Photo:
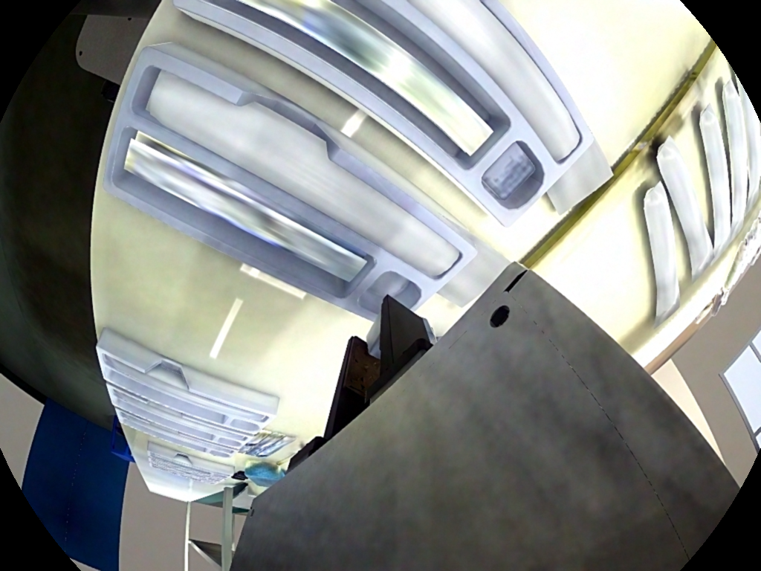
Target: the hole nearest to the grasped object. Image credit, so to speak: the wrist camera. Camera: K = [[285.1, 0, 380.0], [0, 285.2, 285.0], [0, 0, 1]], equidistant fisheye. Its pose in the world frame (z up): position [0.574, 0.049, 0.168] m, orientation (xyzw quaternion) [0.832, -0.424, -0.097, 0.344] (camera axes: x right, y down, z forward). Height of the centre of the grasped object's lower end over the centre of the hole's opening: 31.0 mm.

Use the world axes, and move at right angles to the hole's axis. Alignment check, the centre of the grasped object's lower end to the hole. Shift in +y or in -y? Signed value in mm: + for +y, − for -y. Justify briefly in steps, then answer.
Move right ≈ 0.4 mm, along [0.76, -0.65, 0.00]
Move away from the camera ≈ 3.0 mm, along [-0.65, -0.76, 0.00]
y: 0.4 × -0.65 + 3.0 × -0.76 = -2.5 mm
=> -2.5
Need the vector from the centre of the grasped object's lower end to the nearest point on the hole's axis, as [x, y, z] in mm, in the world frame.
[-1.7, -2.5, 0.0]
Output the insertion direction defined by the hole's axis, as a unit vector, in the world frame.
[0.00, 0.00, -1.00]
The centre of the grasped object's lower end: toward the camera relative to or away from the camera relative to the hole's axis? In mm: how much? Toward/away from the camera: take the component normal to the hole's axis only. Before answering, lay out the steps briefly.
Leading end at (396, 328), hole at (390, 297)
Gap along the axis ≈ 31.0 mm
Pushed straight in, it lands at (388, 294)
Its miss has a component of 3.1 px toward the camera
Scale that way ≈ 1.03 px/mm
Offset = 3.1 / 1.03 = 3.0 mm
=> 3.0 mm toward
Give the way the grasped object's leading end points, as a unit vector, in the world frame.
[-0.16, -0.11, -0.98]
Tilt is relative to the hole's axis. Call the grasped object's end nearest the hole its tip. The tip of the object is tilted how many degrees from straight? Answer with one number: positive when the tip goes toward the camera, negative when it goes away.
-11°
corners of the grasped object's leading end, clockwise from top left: (383, 303), (428, 318), (407, 349), (364, 338)
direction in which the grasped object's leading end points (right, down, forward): [-0.14, -0.49, 0.86]
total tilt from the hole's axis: 11°
